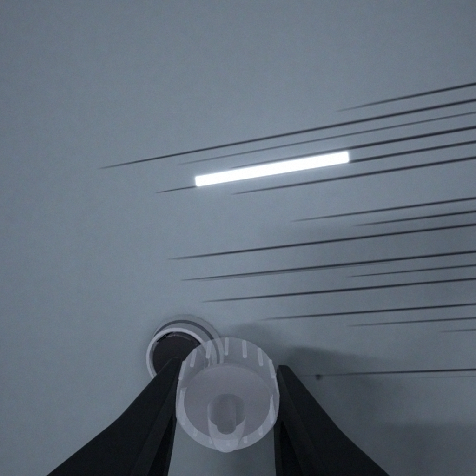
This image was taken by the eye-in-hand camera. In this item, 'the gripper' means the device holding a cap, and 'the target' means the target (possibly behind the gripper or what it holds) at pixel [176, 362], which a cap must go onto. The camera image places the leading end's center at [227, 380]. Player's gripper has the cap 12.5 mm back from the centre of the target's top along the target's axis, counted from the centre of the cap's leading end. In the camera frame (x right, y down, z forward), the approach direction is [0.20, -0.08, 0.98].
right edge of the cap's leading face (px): [277, 379]
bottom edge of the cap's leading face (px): [228, 423]
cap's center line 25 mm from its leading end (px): [225, 447]
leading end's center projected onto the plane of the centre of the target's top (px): [236, 363]
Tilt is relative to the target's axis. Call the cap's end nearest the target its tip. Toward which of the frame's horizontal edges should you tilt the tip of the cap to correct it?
Toward the bottom edge
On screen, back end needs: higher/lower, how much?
Higher, 8.4°
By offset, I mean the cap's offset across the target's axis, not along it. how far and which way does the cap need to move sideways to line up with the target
21.8 mm left
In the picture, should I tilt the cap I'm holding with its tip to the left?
No
